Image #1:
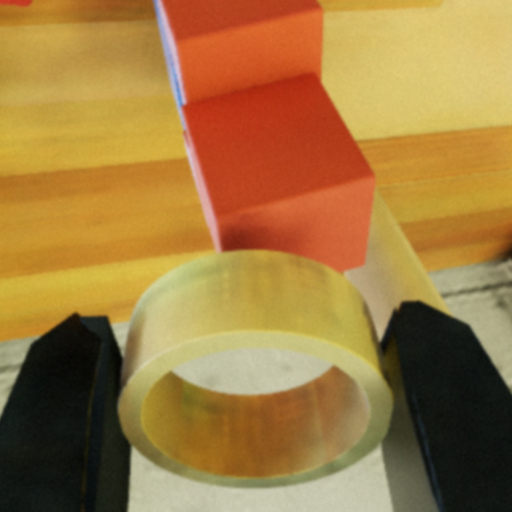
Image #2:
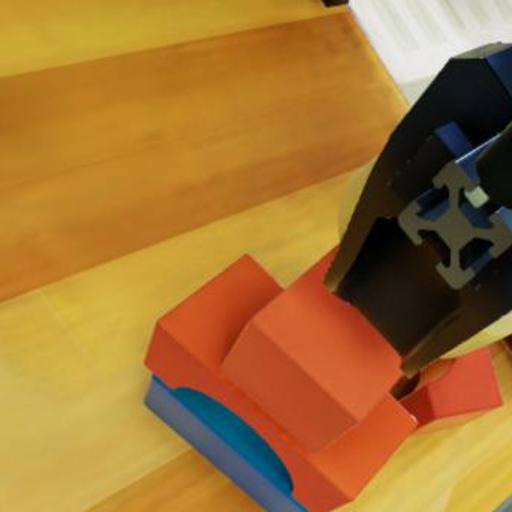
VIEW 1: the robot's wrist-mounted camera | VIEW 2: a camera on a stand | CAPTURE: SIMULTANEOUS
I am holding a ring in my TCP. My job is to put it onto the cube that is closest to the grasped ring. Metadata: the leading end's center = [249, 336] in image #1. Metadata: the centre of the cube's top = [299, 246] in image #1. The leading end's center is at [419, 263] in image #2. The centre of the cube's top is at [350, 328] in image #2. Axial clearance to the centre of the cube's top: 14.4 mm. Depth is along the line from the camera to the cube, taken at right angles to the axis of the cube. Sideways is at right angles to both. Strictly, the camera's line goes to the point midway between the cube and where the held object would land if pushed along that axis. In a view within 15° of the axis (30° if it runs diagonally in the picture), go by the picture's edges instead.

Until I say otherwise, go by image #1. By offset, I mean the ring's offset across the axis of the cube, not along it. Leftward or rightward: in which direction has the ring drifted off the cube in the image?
Leftward
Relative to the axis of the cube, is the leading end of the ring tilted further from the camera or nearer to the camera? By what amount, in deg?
13.7° further
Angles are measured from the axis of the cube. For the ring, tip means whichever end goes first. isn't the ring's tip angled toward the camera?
no
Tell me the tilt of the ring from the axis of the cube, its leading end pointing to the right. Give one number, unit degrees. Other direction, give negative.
10.8
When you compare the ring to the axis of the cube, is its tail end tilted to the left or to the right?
Left
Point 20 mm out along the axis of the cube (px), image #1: [340, 344]
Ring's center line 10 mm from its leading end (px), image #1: [253, 390]
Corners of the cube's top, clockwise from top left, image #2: [247, 318], [342, 238], [437, 337], [359, 424]
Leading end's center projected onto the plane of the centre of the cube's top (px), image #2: [390, 292]
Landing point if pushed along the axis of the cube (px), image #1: [227, 265]
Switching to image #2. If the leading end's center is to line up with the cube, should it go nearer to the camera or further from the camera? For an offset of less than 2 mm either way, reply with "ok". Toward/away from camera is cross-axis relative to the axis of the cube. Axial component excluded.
Nearer
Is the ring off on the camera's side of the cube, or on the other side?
the other side
